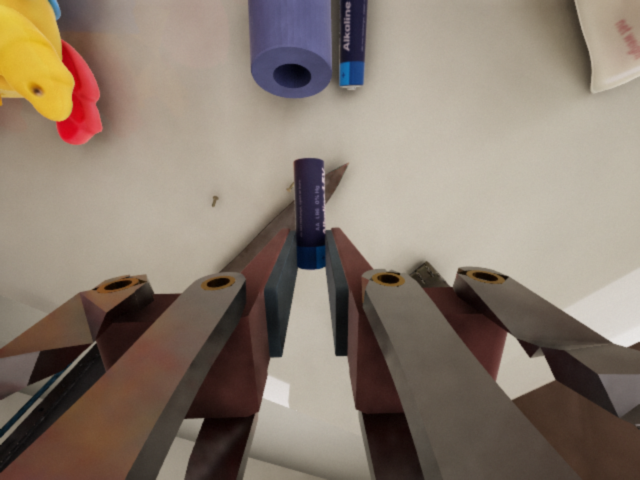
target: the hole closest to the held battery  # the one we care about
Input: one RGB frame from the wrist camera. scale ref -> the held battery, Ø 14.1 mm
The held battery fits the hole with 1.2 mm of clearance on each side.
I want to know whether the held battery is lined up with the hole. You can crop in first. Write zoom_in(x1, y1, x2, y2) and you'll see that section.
zoom_in(130, 40, 440, 350)
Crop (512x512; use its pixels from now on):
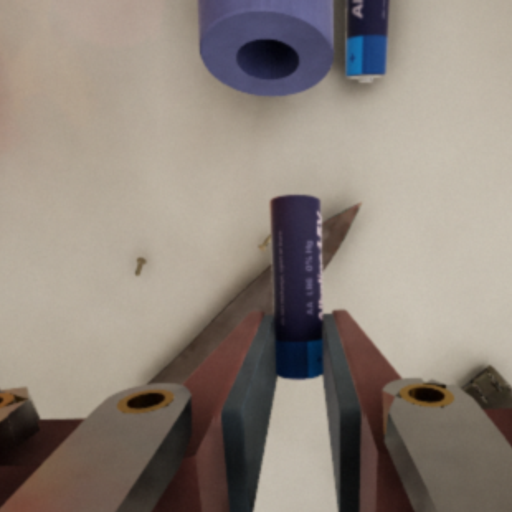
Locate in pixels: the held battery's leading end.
(295, 199)
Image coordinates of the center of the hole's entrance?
(268, 61)
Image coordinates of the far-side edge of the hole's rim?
(269, 79)
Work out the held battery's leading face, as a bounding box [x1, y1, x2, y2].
[269, 194, 321, 204]
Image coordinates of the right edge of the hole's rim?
(299, 61)
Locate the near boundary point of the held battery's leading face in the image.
(296, 194)
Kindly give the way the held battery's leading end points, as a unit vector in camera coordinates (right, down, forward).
[-0.02, -0.99, -0.13]
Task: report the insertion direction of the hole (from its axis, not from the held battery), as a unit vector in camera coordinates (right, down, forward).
[-0.02, -1.00, -0.06]
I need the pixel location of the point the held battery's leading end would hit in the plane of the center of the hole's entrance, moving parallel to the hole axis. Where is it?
(291, 64)
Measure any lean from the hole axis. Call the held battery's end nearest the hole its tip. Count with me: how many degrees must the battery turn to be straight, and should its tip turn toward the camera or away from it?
4.3 degrees, away from the camera.
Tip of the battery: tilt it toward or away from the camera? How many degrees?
Away, 4.3°
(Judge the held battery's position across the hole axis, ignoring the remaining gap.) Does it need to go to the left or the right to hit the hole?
left
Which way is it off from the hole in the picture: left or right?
Right
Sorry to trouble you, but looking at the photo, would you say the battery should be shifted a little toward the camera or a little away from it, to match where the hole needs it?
toward
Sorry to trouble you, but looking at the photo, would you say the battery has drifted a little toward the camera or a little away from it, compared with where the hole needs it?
away
